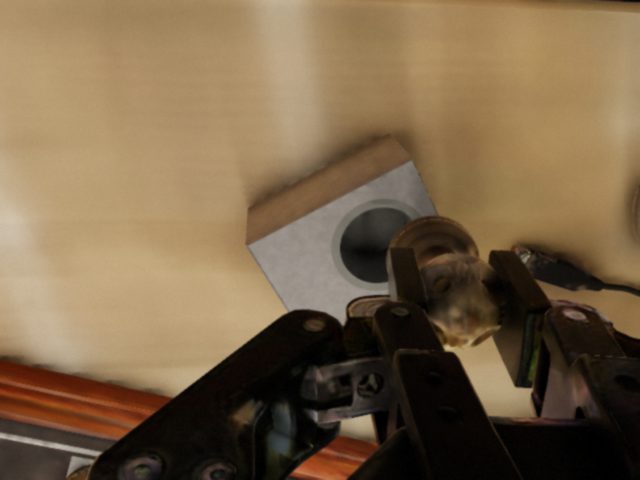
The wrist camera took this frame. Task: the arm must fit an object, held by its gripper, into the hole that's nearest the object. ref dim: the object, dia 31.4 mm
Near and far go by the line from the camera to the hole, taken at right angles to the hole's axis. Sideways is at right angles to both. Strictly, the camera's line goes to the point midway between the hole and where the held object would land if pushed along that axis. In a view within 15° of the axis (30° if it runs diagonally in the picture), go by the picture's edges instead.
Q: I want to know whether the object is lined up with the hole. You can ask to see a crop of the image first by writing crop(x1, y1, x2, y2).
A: crop(220, 90, 580, 450)
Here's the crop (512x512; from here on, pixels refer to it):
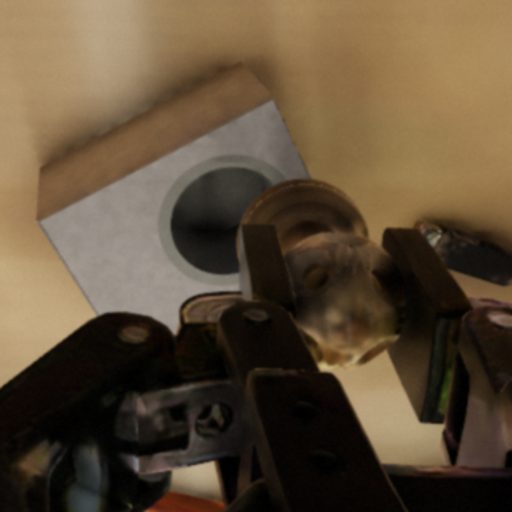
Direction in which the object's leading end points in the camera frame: [0.04, -0.21, 0.98]
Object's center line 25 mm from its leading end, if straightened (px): (332, 291)
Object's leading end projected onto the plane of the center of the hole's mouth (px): (275, 201)
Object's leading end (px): (300, 242)
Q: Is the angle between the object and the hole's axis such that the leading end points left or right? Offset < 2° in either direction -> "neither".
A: neither
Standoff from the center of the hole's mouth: 26.1 mm
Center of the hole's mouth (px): (228, 222)
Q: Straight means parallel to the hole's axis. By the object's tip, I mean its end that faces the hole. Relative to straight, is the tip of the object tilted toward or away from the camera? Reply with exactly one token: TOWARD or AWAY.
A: AWAY
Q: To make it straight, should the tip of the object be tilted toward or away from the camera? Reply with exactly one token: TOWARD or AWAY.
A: TOWARD
